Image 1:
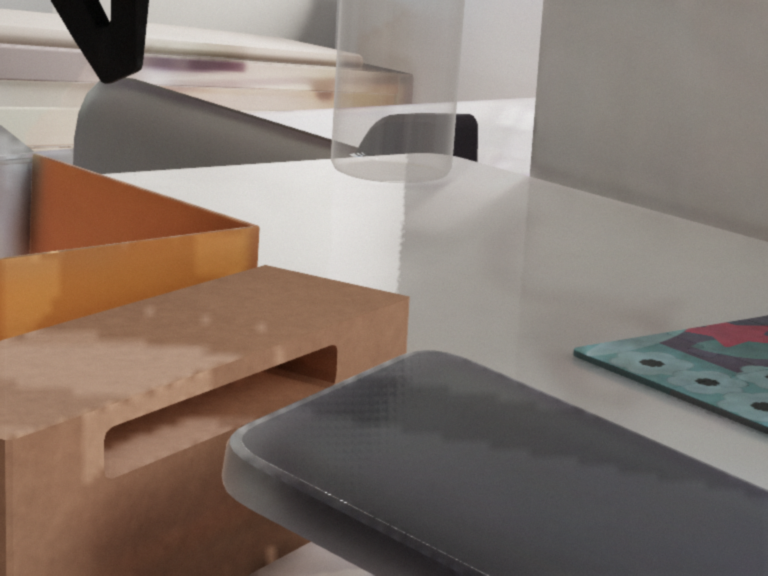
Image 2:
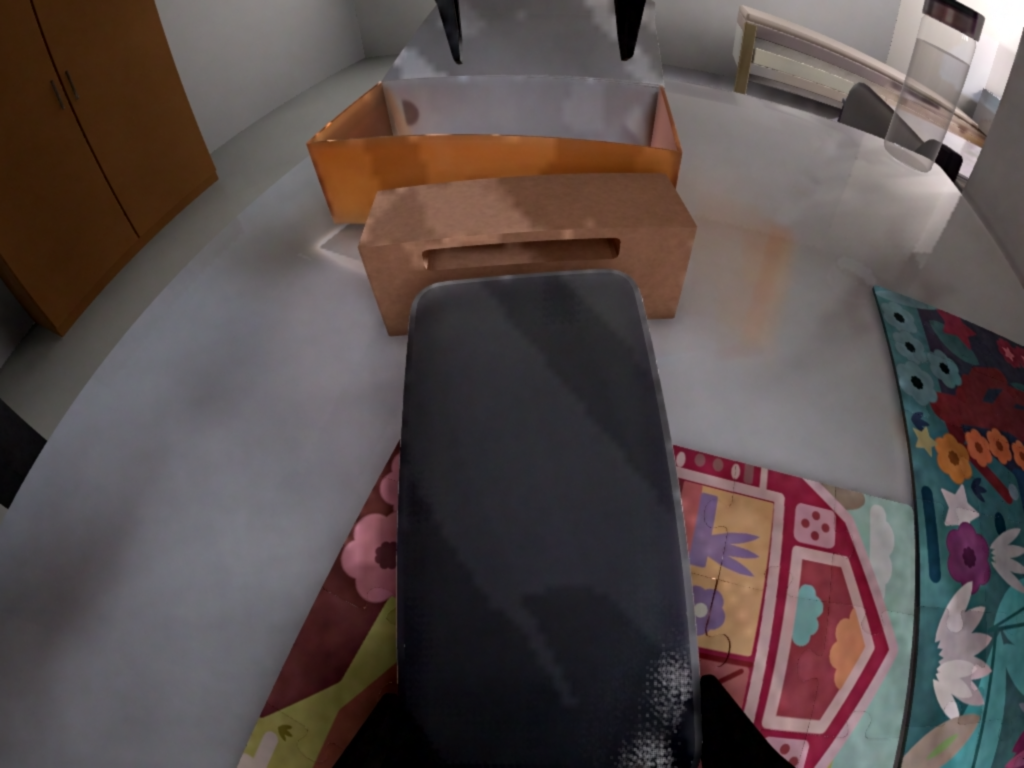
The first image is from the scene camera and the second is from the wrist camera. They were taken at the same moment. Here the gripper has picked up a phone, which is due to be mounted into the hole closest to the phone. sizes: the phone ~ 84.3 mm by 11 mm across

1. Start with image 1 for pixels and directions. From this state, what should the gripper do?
Tilt the phone's back end 9° up in the image and 4° closer to the camera, pivoting on its leading end. Shift the phone 6 mm down in the image and 3 mm farther from the camera. Then guide it straight in.

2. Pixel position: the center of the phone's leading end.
[323, 405]

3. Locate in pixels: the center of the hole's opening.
[231, 406]

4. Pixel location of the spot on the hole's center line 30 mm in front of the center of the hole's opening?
[337, 436]

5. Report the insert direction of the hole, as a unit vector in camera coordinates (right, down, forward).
[-0.83, -0.18, 0.52]

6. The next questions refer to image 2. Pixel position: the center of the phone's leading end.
[523, 280]

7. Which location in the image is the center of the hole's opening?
[521, 252]

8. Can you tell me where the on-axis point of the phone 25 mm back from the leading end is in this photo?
[527, 336]

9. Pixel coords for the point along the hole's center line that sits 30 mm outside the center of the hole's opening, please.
[526, 300]

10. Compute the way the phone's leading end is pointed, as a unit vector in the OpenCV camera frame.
[-0.04, -0.89, 0.46]

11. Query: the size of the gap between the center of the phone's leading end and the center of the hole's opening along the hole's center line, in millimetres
26

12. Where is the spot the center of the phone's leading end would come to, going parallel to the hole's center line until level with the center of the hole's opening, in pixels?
[520, 240]

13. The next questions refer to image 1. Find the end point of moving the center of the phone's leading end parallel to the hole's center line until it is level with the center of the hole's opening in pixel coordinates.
[230, 380]
